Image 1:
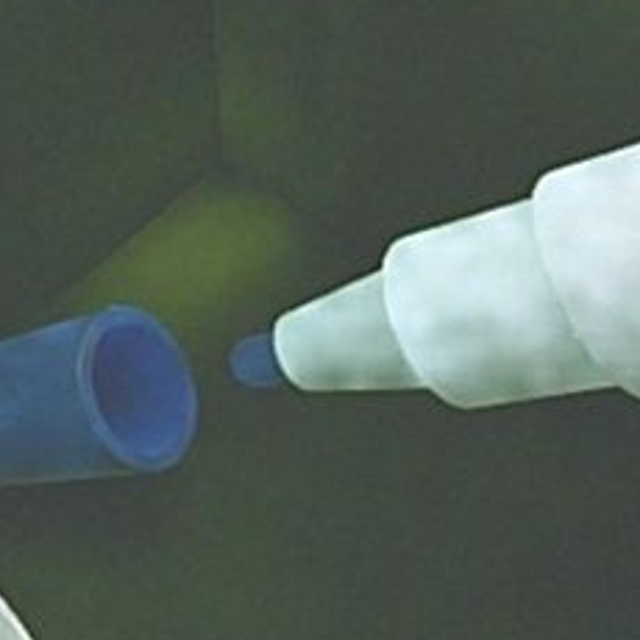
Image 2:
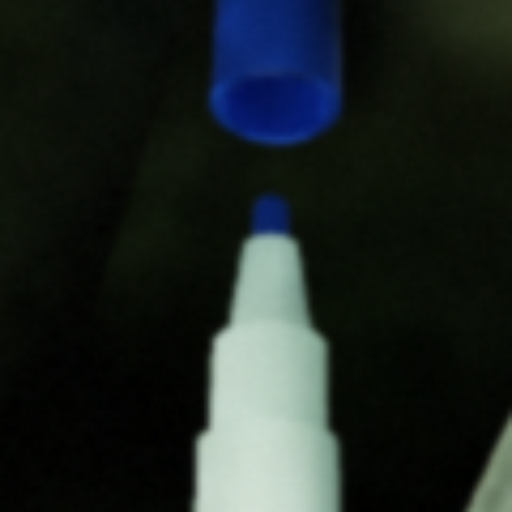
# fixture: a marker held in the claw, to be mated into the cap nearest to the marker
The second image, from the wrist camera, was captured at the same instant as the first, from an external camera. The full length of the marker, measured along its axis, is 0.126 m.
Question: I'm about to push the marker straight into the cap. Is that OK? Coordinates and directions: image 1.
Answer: Yes. It's lined up and straight, so guide it straight in.
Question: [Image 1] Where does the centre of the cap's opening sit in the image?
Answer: (140, 386)
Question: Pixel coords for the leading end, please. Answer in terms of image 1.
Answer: (242, 365)
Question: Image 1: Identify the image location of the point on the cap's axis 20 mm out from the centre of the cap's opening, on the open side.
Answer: (320, 351)
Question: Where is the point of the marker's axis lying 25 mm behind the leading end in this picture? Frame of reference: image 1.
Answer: (538, 297)
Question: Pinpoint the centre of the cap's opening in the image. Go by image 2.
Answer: (276, 107)
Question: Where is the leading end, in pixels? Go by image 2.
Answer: (271, 201)
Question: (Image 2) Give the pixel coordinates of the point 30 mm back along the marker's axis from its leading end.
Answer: (267, 452)
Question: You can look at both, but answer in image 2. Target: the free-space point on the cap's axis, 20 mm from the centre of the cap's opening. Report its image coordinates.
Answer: (272, 261)
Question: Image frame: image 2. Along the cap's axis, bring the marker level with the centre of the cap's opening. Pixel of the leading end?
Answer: (274, 106)
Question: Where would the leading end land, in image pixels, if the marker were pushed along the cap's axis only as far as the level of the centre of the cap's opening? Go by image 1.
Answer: (137, 385)
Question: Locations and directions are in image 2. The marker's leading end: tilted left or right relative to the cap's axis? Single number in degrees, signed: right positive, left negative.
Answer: 0
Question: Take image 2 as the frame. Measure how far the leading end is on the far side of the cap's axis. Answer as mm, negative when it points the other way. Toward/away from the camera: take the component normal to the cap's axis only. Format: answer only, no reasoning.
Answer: -0.3
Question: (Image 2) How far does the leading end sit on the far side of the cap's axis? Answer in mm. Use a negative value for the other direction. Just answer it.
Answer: -0.3
